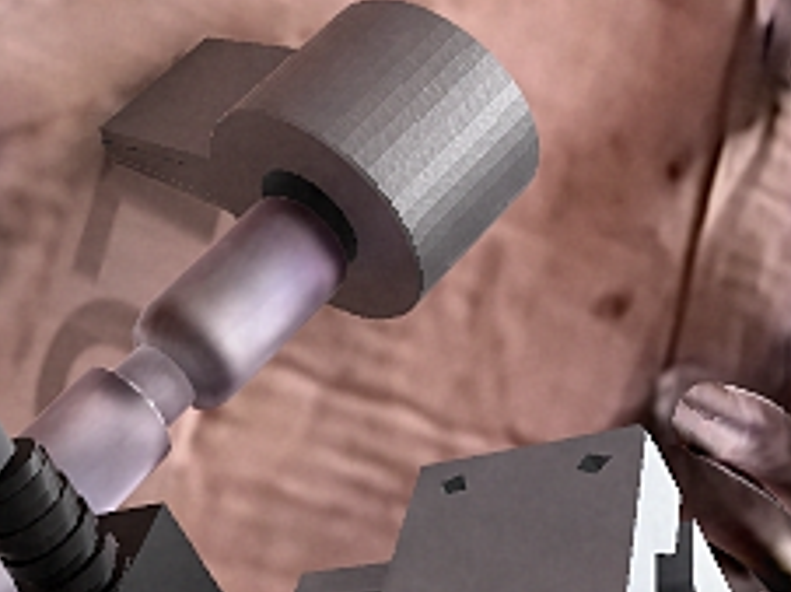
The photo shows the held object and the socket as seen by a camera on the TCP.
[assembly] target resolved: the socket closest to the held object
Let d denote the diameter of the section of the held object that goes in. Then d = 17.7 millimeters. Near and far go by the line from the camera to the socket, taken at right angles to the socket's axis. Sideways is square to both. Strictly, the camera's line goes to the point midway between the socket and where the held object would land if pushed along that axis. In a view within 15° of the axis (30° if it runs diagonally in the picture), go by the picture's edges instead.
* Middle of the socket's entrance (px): (308, 218)
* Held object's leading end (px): (302, 240)
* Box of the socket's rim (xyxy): [261, 169, 357, 266]
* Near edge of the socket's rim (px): (329, 197)
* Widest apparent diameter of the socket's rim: 123 px
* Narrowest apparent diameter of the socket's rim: 57 px
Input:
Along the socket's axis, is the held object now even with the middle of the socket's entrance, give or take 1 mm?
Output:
No
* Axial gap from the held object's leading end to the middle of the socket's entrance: 3.5 mm
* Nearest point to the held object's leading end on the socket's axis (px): (293, 232)
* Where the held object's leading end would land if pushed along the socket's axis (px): (317, 226)
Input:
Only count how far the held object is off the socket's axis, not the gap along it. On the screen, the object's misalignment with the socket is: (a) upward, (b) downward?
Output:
(b) downward
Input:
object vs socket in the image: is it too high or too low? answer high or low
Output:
low
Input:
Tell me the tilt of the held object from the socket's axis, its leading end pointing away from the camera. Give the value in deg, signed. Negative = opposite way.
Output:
+4
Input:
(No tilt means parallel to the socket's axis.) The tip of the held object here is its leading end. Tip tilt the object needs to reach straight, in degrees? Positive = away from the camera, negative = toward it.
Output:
-4°
